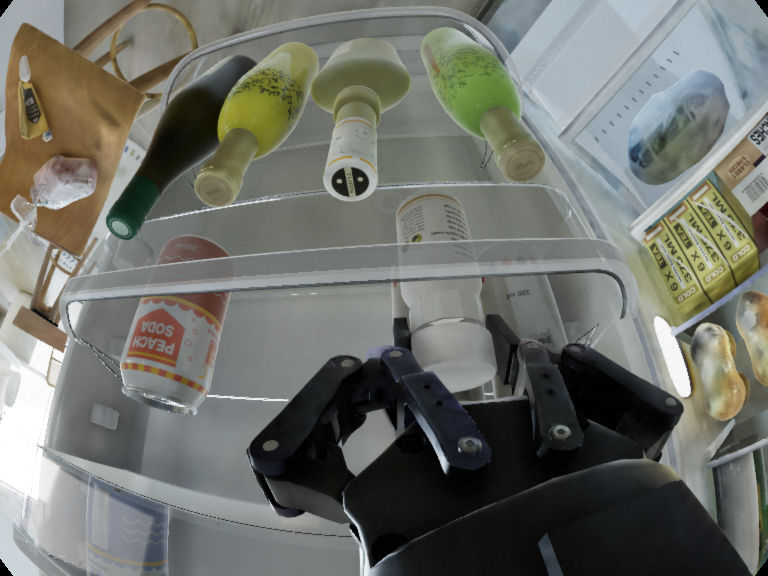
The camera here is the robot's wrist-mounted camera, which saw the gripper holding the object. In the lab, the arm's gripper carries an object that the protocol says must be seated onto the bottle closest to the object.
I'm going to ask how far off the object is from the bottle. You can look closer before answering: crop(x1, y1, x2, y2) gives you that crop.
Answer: crop(370, 260, 500, 390)
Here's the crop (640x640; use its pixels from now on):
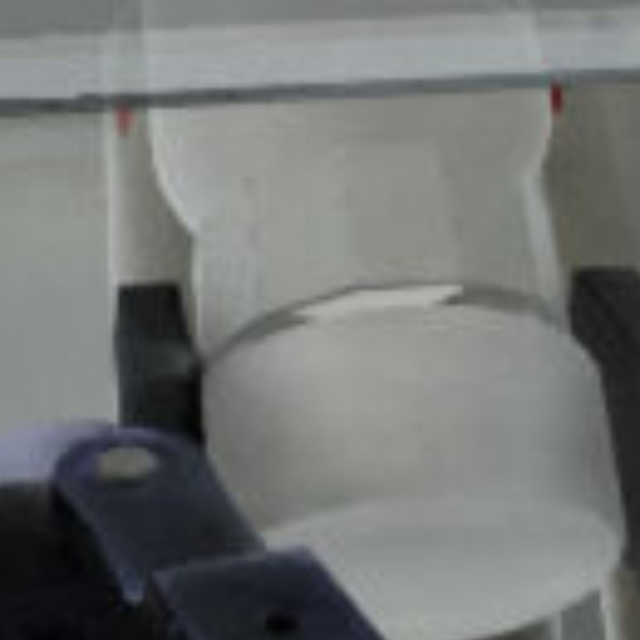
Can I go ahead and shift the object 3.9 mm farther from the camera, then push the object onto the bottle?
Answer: No. That move goes the wrong way. Swing the object's tail end 5° farther from the camera, pivoting on its leading end. Shift the object 3.9 mm closer to the camera. Then push it straight on.
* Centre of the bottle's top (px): (386, 370)
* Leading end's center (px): (387, 416)
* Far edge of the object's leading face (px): (397, 503)
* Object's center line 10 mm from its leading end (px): (398, 504)
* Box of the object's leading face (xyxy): [173, 302, 599, 507]
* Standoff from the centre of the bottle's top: 3.4 mm
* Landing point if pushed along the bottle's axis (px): (384, 386)
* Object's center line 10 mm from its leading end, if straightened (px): (398, 507)
